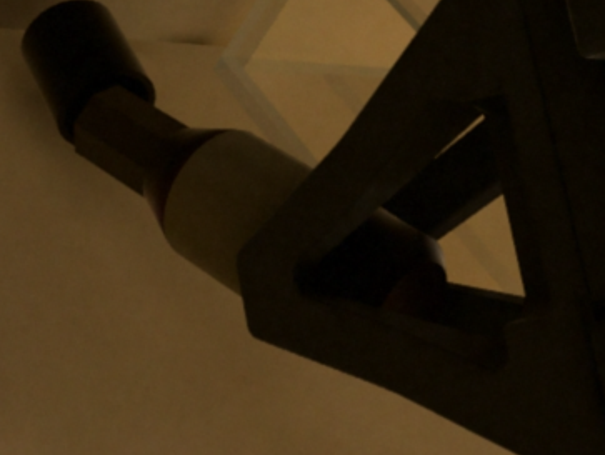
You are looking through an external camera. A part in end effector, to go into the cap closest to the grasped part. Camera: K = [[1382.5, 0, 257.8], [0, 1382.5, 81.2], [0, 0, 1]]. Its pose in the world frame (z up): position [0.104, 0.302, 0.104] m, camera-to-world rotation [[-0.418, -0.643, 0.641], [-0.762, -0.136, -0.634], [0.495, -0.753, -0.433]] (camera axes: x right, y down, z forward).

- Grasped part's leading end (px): (105, 124)
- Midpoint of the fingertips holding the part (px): (297, 287)
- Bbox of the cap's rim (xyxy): [64, 74, 148, 143]
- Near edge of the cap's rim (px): (92, 82)
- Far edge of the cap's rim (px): (121, 135)
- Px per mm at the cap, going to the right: 5.0
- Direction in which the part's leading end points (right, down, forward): [-0.70, -0.38, 0.61]
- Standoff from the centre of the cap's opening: 0.0075 m
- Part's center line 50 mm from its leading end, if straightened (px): (208, 316)
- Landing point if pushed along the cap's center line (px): (92, 99)
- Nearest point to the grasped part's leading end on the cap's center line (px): (120, 134)
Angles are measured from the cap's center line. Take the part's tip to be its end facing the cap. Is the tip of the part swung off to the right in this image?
No.
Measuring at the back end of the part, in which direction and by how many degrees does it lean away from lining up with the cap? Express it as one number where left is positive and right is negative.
-21.4°
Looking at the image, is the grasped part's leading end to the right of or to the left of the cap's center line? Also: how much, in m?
Left, 0.0016 m
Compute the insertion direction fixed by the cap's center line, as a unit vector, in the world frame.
[1.00, 0.00, -0.01]
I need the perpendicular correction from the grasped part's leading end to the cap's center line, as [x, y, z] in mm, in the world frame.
[0.0, -4.5, -1.9]
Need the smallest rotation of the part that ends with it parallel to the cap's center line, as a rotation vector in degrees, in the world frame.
[0, -19, -11]
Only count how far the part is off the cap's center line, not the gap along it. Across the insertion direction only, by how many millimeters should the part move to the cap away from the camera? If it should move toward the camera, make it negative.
+4.6 mm
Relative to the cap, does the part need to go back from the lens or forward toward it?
Back from the lens, 4.6 mm.
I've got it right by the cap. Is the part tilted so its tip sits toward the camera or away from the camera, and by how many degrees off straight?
Tip away from the camera, 4.3°
